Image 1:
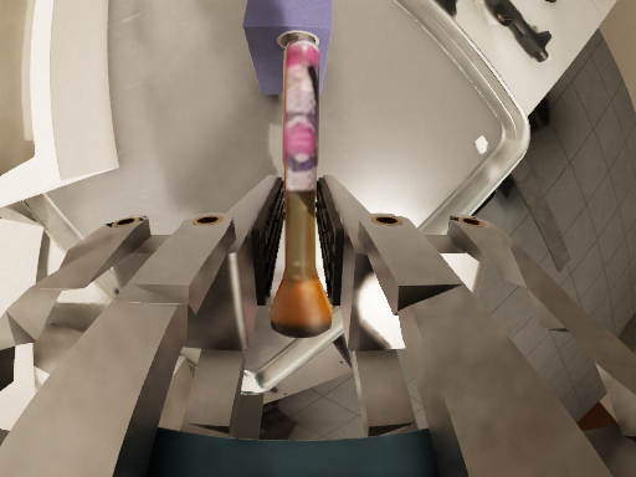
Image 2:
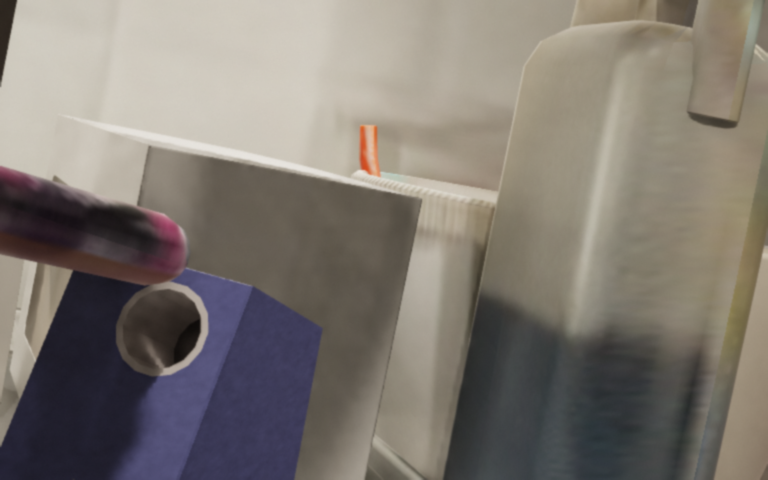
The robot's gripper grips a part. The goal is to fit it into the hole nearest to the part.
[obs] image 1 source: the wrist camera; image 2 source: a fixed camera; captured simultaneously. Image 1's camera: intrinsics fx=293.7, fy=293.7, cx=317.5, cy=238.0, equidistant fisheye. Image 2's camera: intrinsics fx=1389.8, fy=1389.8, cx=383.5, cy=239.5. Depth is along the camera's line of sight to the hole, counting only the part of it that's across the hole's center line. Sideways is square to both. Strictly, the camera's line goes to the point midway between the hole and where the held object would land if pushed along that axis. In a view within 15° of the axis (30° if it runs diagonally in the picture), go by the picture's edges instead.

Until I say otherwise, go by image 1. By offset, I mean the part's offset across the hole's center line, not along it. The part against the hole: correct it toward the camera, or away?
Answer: away

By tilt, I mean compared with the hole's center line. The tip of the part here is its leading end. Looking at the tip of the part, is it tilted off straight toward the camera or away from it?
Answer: Toward

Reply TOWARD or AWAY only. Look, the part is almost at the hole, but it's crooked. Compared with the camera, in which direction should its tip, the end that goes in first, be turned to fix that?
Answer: AWAY

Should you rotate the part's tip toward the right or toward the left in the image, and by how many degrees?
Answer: Toward the right, 2.1°

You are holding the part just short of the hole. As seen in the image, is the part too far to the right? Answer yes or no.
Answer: Yes

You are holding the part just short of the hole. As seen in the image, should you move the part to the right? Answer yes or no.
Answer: No
